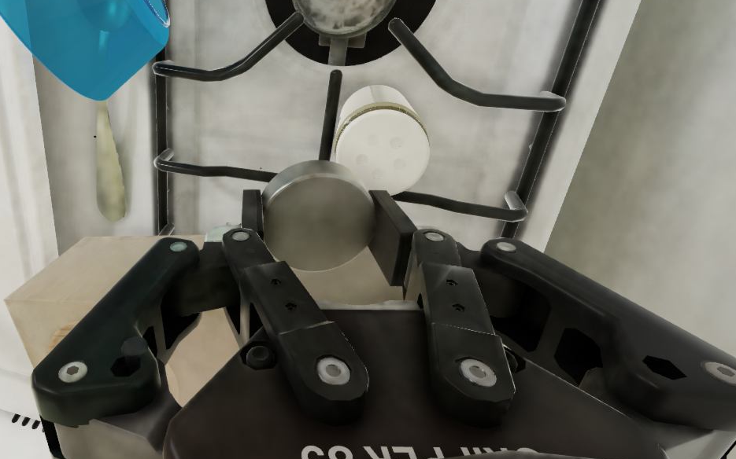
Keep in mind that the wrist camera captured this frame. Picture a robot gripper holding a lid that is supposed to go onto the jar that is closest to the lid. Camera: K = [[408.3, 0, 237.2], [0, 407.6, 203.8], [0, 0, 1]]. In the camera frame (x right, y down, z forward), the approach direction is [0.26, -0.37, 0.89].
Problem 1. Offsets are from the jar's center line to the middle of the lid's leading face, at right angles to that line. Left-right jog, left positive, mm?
-26.7 mm
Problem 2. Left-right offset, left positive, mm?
26.7 mm
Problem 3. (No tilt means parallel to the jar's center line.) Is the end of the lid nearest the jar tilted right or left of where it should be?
left
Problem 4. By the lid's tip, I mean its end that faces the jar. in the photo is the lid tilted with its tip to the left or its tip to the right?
left
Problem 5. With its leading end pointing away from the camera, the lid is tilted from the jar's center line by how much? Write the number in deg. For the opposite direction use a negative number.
-7.8
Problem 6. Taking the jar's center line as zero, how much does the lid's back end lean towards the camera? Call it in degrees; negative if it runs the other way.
-7.8
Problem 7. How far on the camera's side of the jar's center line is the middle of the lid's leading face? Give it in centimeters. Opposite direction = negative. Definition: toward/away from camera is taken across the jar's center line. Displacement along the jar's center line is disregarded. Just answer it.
-1.54
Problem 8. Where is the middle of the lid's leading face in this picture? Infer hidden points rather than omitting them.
(312, 209)
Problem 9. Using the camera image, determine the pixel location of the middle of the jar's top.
(381, 156)
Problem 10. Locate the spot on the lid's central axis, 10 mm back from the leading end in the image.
(316, 222)
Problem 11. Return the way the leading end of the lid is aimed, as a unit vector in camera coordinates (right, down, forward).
[0.01, -0.49, 0.87]
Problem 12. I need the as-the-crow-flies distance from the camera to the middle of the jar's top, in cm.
19.3 cm
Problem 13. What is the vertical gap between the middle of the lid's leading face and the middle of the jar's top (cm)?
2.97 cm
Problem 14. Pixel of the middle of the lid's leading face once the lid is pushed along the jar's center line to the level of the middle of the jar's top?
(318, 186)
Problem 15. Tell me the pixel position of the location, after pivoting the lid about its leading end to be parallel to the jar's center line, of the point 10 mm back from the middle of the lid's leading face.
(310, 219)
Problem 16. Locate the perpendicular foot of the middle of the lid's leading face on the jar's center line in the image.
(385, 176)
